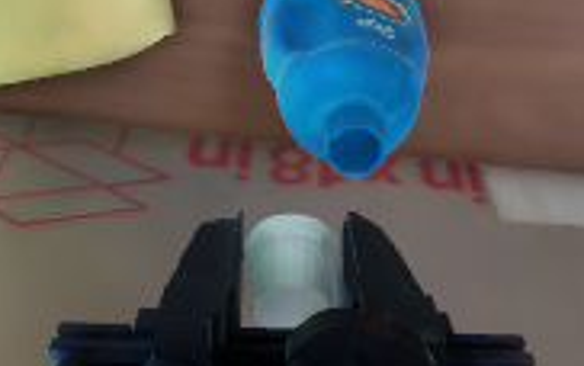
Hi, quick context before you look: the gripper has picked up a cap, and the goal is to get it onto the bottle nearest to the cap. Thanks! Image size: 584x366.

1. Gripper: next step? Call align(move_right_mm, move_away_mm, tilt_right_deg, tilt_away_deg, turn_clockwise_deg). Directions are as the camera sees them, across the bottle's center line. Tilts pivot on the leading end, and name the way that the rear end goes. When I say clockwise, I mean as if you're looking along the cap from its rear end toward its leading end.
align(19.9, -6.9, -1, 0, 0)
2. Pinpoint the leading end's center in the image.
(291, 247)
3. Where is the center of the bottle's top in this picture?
(355, 150)
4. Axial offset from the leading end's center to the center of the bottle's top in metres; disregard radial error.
0.0360 m
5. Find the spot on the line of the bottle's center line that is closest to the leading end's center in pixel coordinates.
(363, 226)
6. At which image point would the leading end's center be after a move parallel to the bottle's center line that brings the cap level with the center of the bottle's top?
(294, 170)
